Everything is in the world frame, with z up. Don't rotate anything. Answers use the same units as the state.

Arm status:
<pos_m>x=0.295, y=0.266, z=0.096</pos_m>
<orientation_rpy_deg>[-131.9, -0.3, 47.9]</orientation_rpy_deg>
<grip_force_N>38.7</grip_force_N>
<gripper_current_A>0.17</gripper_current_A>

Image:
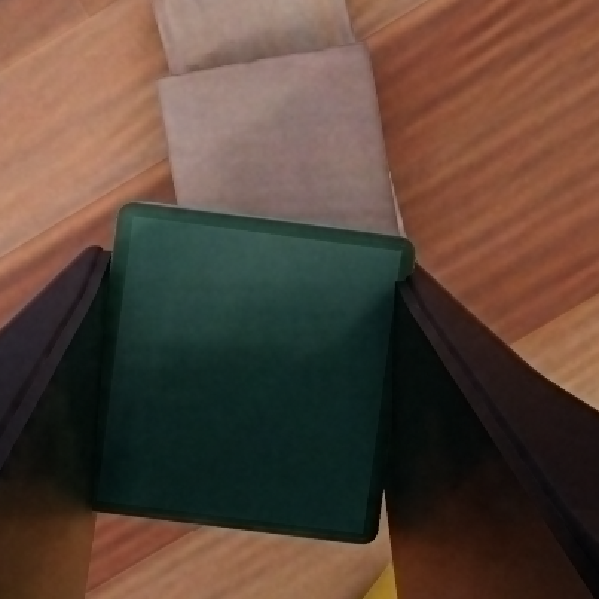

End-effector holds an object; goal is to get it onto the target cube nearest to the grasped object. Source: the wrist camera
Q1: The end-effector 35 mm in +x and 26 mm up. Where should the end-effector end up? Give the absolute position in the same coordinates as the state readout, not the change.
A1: x=0.330, y=0.266, z=0.122
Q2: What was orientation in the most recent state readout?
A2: [-131.9, -0.3, 47.9]
